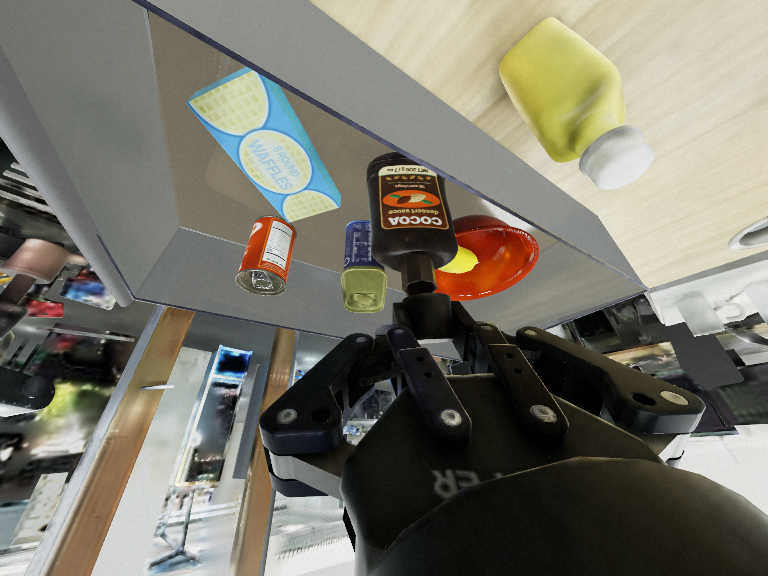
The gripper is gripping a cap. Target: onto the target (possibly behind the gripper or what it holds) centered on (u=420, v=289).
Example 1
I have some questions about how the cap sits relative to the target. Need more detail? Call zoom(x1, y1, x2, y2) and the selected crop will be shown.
zoom(350, 210, 520, 380)
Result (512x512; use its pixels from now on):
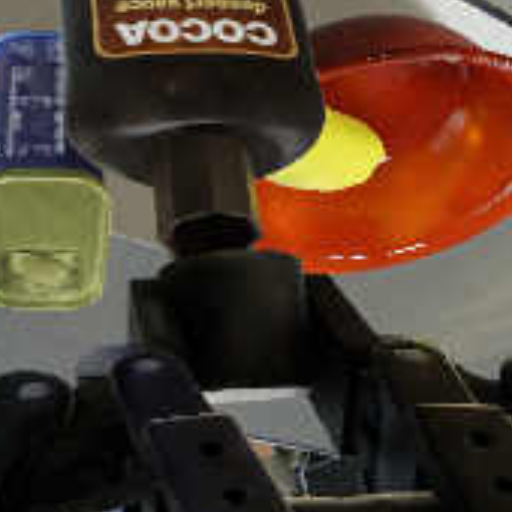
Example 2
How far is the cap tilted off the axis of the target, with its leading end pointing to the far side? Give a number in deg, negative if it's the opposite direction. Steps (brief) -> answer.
If it were straight, the cap would be seen about 60° from end-on
It's seen about 76° from end-on
Its rear end leans 76 - 60 = 16° to the far side, so its leading end points to the near side
Answer: -16
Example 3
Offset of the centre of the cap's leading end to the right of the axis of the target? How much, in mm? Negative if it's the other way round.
3.0
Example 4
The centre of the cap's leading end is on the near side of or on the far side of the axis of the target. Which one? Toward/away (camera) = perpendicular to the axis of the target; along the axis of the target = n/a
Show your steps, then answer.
Leading end at x=228, y=268, target at x=211, y=239
Gap along the axis ≈ 17.9 mm
Pushed straight on, it lands at x=218, y=198
Its miss has a component of 38.9 px to the near side
Scale that way ≈ 2.36 px/mm
Offset = 38.9 / 2.36 = 16.5 mm
Answer: Near side
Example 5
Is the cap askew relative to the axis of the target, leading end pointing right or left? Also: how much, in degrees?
Right, 3°
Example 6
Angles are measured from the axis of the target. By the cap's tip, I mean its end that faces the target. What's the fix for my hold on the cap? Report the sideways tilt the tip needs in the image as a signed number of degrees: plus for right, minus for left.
-3°
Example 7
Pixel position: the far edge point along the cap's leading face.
x=230, y=284
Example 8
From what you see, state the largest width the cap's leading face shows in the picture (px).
145 px
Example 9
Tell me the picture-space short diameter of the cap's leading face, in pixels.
35 px
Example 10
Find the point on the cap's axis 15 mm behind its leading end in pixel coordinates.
x=234, y=338
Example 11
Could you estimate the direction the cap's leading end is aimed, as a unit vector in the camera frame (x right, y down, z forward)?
[-0.04, -0.96, 0.29]
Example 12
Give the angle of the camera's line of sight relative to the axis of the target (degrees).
58°
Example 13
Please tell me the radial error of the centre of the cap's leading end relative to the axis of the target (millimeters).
16.7 mm
